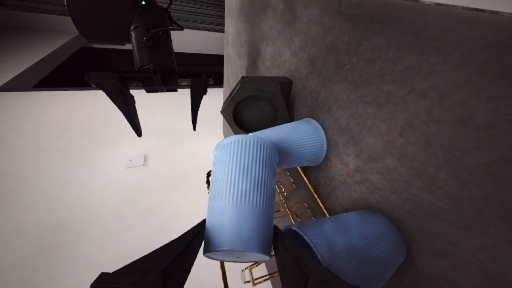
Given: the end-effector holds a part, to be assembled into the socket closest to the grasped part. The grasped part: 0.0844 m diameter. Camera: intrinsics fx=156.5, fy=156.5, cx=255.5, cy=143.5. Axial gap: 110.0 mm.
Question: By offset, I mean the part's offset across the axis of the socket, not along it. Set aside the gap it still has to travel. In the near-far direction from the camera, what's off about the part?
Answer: It's too near the camera.
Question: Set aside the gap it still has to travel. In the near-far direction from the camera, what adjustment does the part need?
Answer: Move it farther from the camera.
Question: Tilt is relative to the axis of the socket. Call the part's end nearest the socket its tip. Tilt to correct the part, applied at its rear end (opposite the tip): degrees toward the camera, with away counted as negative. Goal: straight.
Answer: 2°
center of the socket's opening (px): (255,116)
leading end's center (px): (245,157)
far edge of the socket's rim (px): (253,134)
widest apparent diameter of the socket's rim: 46 px
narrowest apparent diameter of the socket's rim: 39 px
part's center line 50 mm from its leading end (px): (242,193)
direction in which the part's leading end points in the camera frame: [0.02, -0.71, 0.70]
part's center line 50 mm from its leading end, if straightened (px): (242,192)
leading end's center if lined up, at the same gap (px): (252,162)
